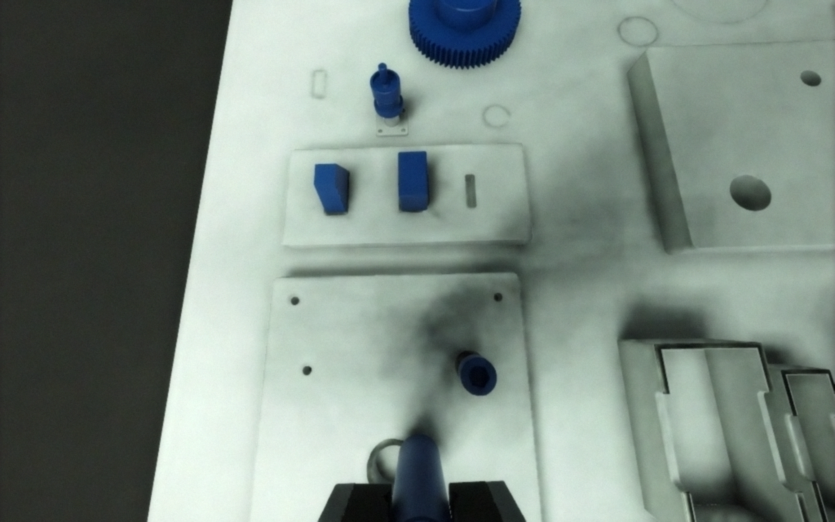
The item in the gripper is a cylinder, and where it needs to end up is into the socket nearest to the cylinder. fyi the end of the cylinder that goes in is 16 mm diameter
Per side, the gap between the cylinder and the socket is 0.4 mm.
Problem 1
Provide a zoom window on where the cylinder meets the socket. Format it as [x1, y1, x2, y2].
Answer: [340, 362, 500, 522]
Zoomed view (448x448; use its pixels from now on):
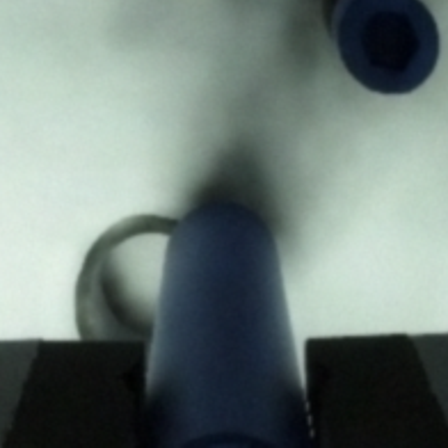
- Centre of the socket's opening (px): (151, 302)
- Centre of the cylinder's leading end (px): (221, 264)
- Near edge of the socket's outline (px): (160, 233)
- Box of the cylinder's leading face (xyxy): [163, 199, 279, 331]
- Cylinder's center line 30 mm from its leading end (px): (223, 404)
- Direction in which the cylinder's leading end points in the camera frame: [0.00, 0.24, 0.97]
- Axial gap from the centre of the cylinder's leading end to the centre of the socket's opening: 1 mm
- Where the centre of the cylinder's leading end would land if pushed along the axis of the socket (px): (221, 259)
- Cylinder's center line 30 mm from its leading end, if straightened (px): (214, 418)

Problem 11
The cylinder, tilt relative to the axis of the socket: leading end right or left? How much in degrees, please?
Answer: Left, 1°

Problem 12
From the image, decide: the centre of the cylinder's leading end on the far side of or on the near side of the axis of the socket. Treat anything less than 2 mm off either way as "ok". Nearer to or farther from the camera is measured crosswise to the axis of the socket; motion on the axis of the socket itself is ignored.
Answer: Near side

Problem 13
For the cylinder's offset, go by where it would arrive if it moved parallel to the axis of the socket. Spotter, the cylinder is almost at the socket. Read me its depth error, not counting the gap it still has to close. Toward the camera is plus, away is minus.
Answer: +7 mm

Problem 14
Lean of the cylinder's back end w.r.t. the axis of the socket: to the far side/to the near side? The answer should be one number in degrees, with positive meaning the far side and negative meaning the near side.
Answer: -2

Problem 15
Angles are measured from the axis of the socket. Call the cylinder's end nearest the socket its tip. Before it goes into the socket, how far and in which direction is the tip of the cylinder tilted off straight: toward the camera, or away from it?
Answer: 2° away from the camera

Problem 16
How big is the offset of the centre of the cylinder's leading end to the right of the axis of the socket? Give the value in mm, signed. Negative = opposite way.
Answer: 9

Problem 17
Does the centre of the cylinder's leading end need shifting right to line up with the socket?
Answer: No
